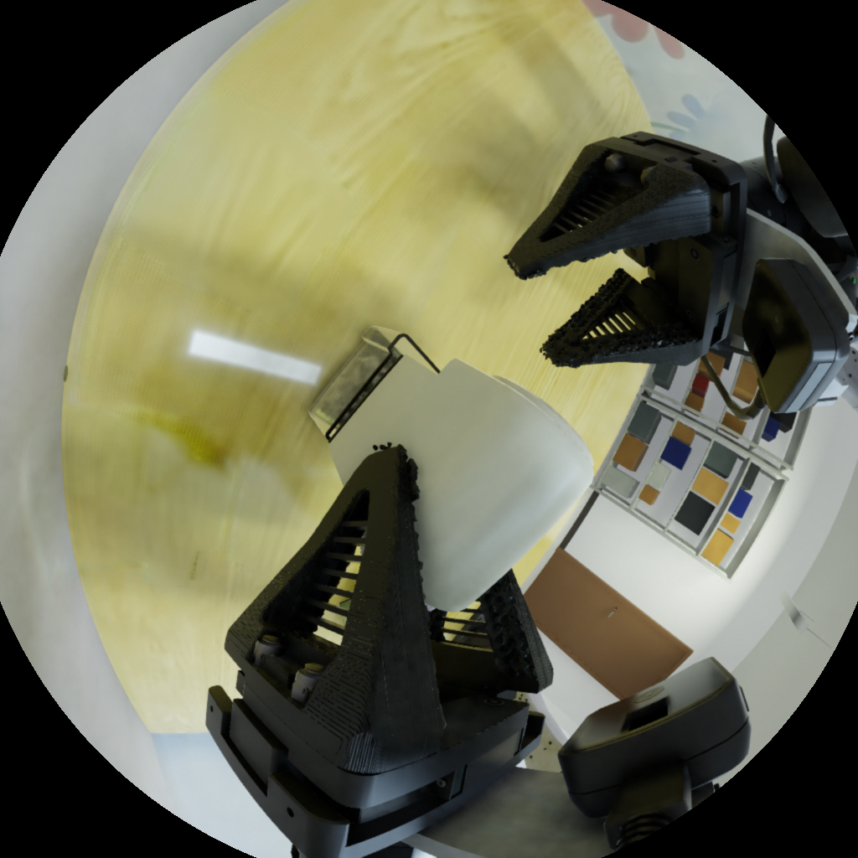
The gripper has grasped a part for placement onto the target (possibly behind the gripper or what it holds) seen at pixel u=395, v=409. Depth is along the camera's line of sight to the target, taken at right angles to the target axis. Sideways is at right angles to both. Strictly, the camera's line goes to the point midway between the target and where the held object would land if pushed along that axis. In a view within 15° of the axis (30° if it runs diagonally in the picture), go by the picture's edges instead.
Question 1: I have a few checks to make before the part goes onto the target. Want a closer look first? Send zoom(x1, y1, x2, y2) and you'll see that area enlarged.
zoom(260, 250, 600, 590)
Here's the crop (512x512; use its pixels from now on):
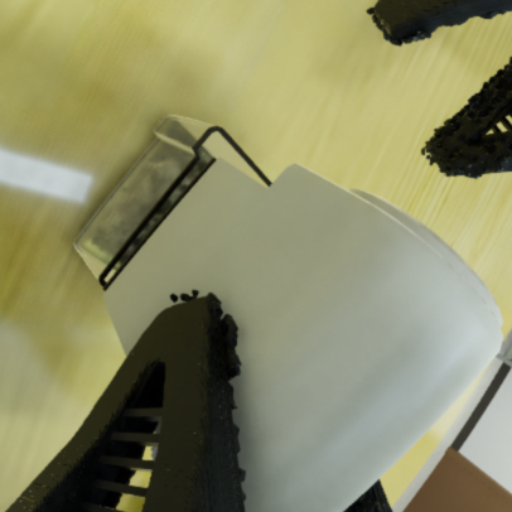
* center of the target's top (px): (203, 241)
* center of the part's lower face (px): (214, 267)
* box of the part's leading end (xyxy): [99, 154, 312, 357]
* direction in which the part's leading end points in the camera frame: [-0.45, -0.45, 0.77]
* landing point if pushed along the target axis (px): (200, 255)

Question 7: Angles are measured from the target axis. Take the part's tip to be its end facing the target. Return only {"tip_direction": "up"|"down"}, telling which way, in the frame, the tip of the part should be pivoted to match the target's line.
{"tip_direction": "down"}

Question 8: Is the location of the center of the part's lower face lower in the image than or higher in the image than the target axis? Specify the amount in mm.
4.1 mm lower

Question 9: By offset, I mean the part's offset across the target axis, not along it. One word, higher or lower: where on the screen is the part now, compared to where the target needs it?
lower

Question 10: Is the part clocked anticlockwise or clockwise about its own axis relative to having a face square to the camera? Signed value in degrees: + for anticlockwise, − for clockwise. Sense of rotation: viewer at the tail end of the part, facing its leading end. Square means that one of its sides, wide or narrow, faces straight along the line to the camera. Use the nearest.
10

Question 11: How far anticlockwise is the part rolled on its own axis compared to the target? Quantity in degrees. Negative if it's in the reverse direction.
1

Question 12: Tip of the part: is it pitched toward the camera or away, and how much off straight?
Away, 6°

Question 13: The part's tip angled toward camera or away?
away
